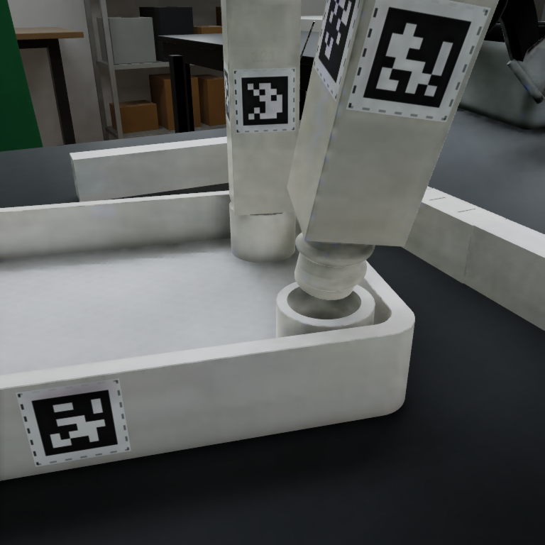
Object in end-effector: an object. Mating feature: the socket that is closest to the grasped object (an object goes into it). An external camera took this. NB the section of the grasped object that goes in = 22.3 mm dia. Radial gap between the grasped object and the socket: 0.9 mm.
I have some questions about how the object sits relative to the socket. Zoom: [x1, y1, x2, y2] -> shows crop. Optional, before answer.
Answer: [140, 50, 480, 390]
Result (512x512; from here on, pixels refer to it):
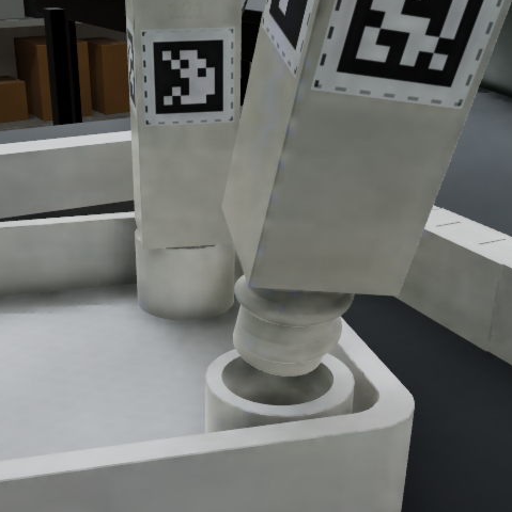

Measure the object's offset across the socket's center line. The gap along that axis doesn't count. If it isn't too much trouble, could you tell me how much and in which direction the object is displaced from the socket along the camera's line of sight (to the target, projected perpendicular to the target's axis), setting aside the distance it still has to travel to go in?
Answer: 2.0 mm away from the camera

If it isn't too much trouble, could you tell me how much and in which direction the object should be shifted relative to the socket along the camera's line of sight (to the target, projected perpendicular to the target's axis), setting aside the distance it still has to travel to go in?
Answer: 2.0 mm toward the camera

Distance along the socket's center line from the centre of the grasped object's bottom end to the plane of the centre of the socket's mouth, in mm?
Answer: 5.7 mm

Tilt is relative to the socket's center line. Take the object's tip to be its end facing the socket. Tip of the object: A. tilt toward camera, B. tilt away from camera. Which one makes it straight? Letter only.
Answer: A

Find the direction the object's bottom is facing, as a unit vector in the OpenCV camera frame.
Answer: [-0.17, 0.79, 0.59]

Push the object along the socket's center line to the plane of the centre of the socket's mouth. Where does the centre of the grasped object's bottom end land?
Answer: x=275, y=371

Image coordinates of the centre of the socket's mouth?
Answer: x=277, y=376

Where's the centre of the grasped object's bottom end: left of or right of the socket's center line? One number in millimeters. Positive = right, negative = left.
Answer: -0.4

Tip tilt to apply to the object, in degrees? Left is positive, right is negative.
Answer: -11°

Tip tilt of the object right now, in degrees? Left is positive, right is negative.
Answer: +11°

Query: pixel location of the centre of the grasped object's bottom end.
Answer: x=276, y=349

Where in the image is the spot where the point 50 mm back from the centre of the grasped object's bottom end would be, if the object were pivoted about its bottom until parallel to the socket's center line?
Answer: x=285, y=119
